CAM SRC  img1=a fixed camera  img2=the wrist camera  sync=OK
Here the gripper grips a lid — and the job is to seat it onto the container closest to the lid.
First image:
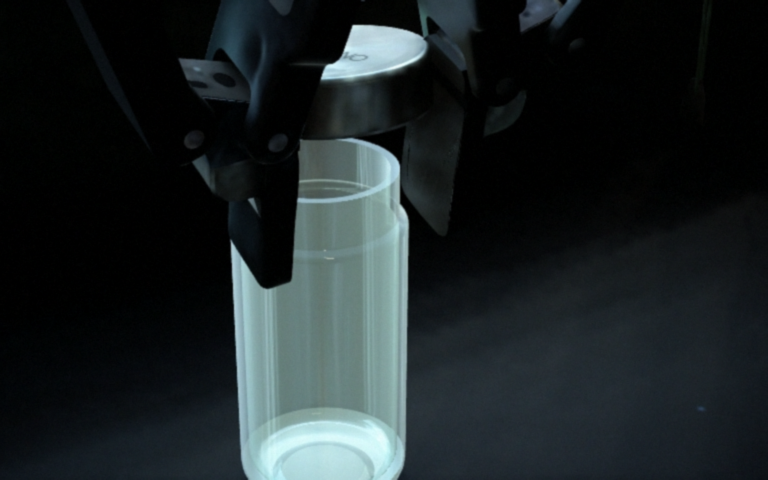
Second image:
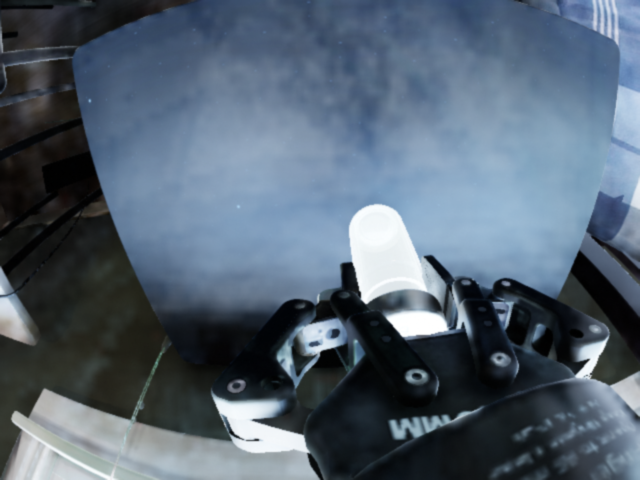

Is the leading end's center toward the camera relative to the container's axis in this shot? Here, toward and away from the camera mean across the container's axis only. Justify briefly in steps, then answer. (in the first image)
The first image: leading end at [337, 107], container at [318, 167]
The second image: leading end at [398, 318], container at [395, 303]
Let g be the gap along the axis, d the offset away from the first image's camera, and s the offset to the right in the first image
s ≈ 4.4 mm
In the first image it looks 13.4 mm out along the axis: 0.91 g + 0.41 d = 13.4
In the second image it looks -0.2 mm across the axis (right is positive): -0.66 d - 0.75 s = -0.2
Solving: g = 16.8 mm, d = -4.7 mm
So: yes
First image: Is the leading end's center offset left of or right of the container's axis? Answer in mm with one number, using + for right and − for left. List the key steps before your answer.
Leading end at [337, 107], container at [318, 167]
Gap along the axis ≈ 16.9 mm
Pushed straight on, it lands at [337, 175]
Its miss has a component of 18.7 px right
Scale that way ≈ 4.28 px/mm
Offset = 18.7 / 4.28 = 4.4 mm
So: 4.4
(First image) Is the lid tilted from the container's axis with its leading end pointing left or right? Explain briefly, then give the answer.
Leading end at [337, 107]
10 mm back along its center line: [333, 65]
If it were straight, that would be at [337, 66]
The difference has a component of 3.4 px left
At about 4.46 px/mm, that's 3.4 / 4.46 = 0.8 mm
Its tail end leans asin(0.8 / 10) = 5° that way, so its leading end points right
So: right
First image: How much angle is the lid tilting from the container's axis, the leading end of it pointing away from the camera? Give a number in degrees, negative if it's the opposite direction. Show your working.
Leading end at [337, 107]
10 mm back along its center line: [333, 65]
If it were straight, that would be at [337, 66]
The difference has a component of 1.1 px away from the camera
At about 1.58 px/mm, that's 1.1 / 1.58 = 0.7 mm
Its tail end leans asin(0.7 / 10) = 4° that way, so its leading end points toward the camera
So: -4
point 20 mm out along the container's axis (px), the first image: [318, 87]
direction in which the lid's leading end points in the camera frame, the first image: [0.06, 0.92, 0.40]
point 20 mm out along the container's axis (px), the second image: [401, 330]
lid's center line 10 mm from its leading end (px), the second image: [402, 334]
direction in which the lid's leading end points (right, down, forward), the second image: [-0.01, -0.60, 0.80]
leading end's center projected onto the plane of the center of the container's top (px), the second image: [393, 295]
